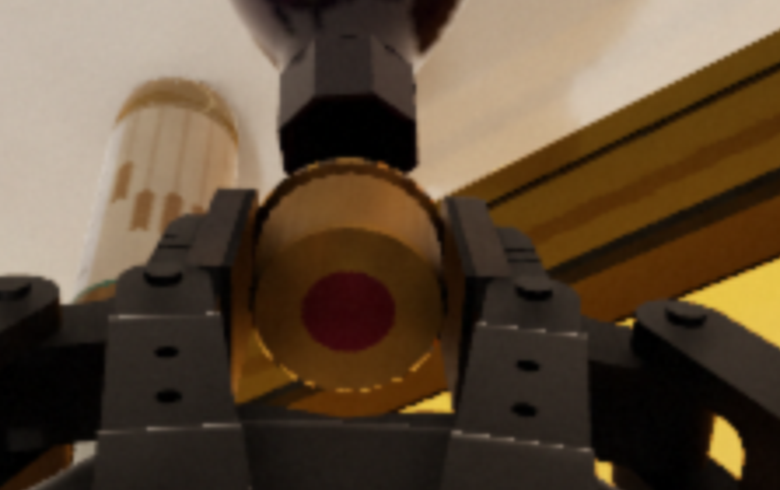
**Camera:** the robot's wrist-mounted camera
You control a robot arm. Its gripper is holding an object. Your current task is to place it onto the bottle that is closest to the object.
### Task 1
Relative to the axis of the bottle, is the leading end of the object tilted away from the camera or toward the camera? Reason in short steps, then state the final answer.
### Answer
If it were straight, the object would be seen about 47° from end-on
It's seen about 27° from end-on
Its rear end leans 47 - 27 = 20° toward the camera, so its leading end points away from the camera
=> away
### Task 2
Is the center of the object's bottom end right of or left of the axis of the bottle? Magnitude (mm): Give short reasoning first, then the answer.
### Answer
Leading end at [348, 250], bottle at [349, 149]
Gap along the axis ≈ 20.9 mm
Pushed straight on, it lands at [348, 165]
Its miss has a component of 0.6 px left
Scale that way ≈ 5.61 px/mm
Offset = 0.6 / 5.61 = 0.1 mm
=> left, 0.1 mm
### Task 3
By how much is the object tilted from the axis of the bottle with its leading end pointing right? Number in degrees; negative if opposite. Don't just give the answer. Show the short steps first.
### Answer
Leading end at [348, 250]
10 mm back along its center line: [348, 279]
If it were straight, that would be at [347, 296]
The difference has a component of 0.2 px right
At about 6.32 px/mm, that's 0.2 / 6.32 = 0.0 mm
Its rear end leans asin(0.0 / 10) = 0° that way
=> 0
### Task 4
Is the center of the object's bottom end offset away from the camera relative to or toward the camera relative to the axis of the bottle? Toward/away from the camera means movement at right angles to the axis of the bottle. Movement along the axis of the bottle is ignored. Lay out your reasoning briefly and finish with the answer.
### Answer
Leading end at [348, 250], bottle at [349, 149]
Gap along the axis ≈ 20.9 mm
Pushed straight on, it lands at [348, 165]
Its miss has a component of 16.4 px away from the camera
Scale that way ≈ 4.2 px/mm
Offset = 16.4 / 4.2 = 3.9 mm
=> away
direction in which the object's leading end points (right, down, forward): [0.00, -0.45, 0.89]
